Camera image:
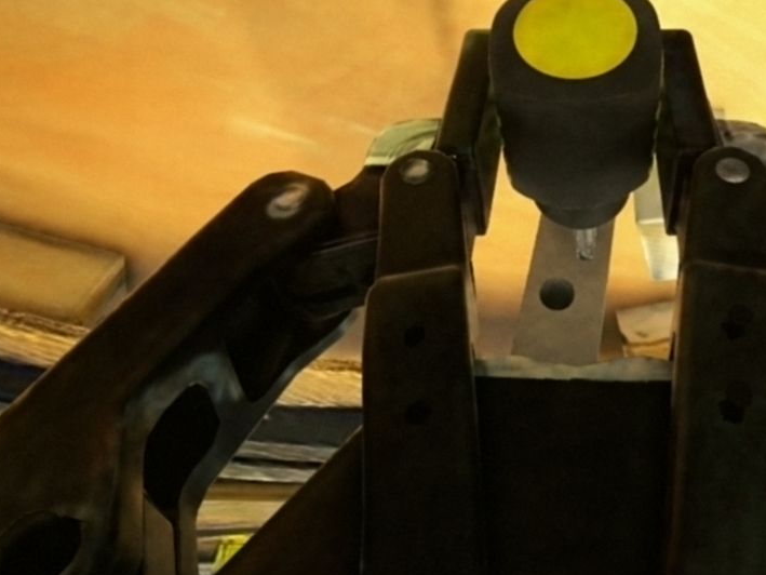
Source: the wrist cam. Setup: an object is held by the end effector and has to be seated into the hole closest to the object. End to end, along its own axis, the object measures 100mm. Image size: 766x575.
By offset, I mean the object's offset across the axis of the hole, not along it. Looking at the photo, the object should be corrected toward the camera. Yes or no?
Yes
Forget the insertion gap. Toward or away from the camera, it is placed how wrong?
Too far away from the camera
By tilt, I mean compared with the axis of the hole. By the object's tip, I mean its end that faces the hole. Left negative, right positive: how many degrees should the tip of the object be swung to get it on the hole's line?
-4°
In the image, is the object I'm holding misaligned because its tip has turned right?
Yes
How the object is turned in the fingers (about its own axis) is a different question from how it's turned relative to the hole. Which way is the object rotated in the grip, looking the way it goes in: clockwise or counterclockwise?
clockwise
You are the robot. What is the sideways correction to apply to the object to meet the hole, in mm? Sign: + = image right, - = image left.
-7.2 mm
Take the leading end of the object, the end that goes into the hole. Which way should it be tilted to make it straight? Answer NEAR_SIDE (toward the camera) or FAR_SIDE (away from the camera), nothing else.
NEAR_SIDE
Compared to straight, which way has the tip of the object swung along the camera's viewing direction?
Away from the camera
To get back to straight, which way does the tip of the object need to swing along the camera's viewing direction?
Toward the camera
